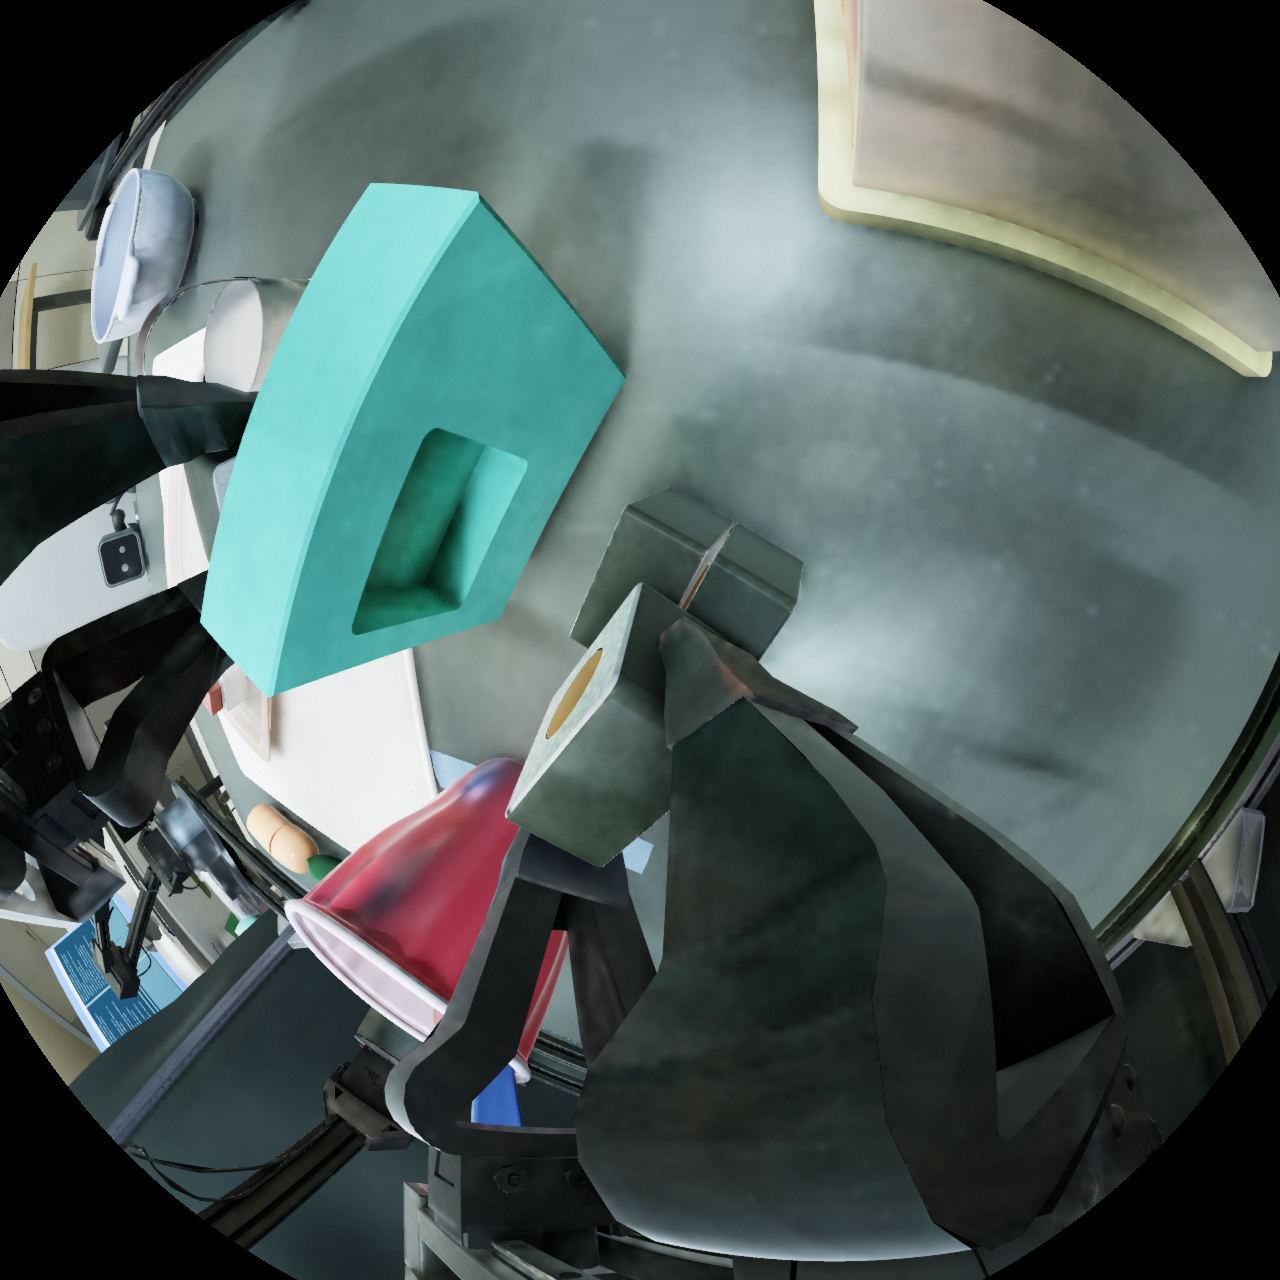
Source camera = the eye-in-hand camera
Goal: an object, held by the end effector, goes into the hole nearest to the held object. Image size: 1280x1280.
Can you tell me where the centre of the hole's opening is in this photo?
(446, 536)

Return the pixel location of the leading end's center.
(570, 690)

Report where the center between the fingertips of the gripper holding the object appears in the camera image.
(635, 708)

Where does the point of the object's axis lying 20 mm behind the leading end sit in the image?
(661, 747)

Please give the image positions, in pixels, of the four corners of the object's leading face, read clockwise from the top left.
(641, 575), (604, 675), (494, 816), (551, 698)

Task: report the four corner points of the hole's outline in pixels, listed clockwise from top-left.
(429, 425), (531, 460), (461, 608), (347, 637)

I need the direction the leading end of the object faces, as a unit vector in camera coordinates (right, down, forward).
[-0.82, -0.55, -0.16]

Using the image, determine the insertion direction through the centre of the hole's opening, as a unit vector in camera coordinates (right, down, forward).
[-0.85, -0.52, 0.08]

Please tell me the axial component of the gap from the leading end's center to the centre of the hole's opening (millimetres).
37.8 mm

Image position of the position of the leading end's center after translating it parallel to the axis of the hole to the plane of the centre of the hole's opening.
(412, 585)

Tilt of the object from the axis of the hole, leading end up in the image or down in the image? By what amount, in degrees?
Up, 1°

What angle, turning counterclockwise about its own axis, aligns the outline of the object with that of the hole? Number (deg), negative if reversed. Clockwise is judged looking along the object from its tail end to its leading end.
-12

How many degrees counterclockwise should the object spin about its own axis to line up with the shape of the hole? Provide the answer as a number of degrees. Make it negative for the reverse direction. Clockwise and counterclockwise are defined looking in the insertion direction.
-12

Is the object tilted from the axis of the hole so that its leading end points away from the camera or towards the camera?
Towards

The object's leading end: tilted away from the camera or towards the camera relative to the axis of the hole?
Towards

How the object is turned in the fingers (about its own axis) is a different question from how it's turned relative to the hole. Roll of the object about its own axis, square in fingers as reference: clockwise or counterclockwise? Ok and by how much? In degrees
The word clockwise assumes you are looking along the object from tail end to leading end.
Clockwise, 1°

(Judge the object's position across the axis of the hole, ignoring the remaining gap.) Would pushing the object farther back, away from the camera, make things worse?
No

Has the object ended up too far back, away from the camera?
No
